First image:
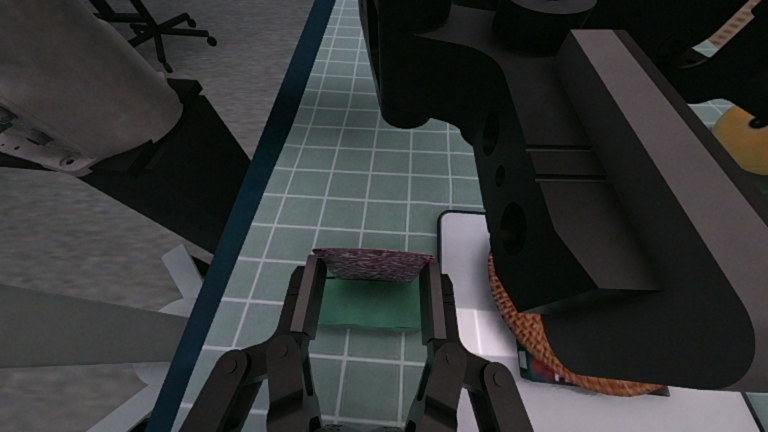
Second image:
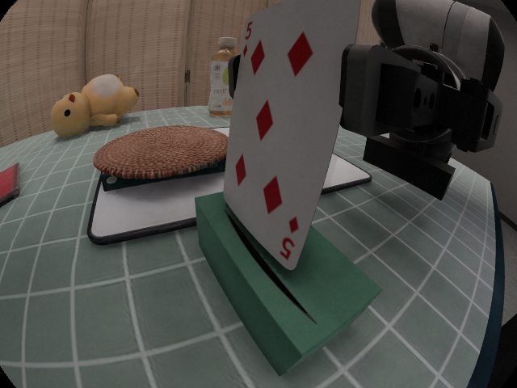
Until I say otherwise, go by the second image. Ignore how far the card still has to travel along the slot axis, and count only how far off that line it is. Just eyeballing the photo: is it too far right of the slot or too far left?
It's too far left.

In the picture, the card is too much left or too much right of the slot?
Too much left

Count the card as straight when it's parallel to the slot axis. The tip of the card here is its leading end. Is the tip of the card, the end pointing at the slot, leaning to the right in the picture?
No

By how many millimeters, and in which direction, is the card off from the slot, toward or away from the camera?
11 mm away from the camera

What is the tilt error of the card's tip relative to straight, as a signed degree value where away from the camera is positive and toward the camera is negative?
-6°

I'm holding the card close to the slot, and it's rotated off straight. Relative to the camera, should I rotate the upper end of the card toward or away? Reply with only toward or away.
toward

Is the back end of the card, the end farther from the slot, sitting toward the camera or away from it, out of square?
Away from it
